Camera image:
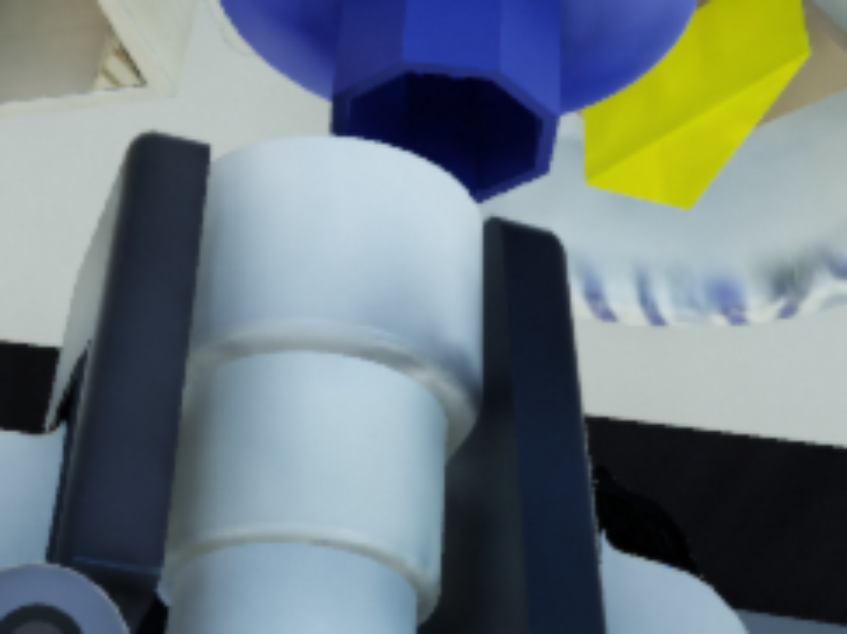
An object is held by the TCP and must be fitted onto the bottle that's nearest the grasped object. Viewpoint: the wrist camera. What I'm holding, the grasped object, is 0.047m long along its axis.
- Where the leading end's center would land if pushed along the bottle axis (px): (340, 137)
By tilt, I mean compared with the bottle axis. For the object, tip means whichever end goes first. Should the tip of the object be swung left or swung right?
It should be swung right.
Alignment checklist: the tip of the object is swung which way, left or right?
left
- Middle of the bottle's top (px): (442, 137)
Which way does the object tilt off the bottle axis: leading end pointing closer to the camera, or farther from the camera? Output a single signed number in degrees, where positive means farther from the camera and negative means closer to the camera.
0.5
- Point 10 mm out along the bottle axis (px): (436, 231)
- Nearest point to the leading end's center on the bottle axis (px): (436, 227)
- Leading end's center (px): (328, 227)
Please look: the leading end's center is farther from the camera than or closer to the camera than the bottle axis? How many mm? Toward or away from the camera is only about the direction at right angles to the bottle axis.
2 mm farther
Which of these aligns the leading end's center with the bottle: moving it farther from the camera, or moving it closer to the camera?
Closer
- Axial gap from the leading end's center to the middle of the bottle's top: 10 mm
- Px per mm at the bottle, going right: 10.8
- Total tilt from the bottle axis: 2.3°
